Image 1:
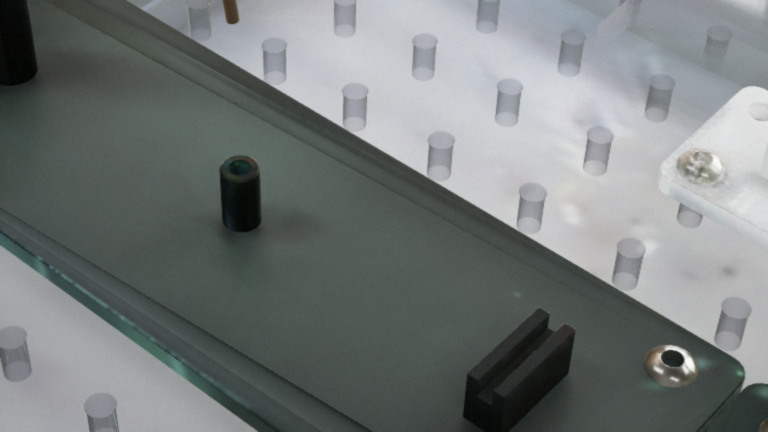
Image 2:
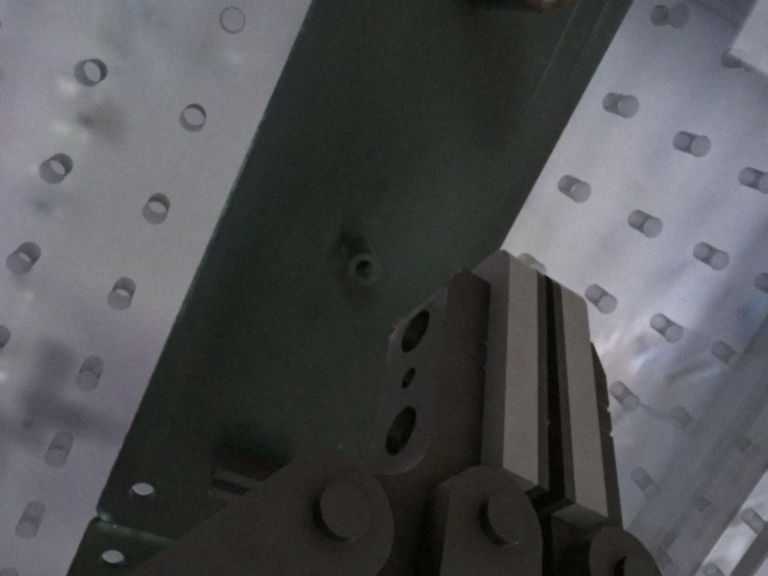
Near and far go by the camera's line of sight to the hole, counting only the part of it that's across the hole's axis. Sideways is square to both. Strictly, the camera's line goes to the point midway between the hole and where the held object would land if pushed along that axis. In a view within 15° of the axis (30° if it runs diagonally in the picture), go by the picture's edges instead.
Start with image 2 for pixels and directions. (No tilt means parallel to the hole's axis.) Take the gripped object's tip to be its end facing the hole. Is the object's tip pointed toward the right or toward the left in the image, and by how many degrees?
Toward the left, 10.7°

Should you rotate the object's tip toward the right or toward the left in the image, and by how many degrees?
Toward the right, 10.7°

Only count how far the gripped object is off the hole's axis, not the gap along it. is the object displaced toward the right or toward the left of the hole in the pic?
toward the right

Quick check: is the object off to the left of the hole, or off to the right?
It's off to the right.

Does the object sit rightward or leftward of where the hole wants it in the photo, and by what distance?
Rightward, 2 mm
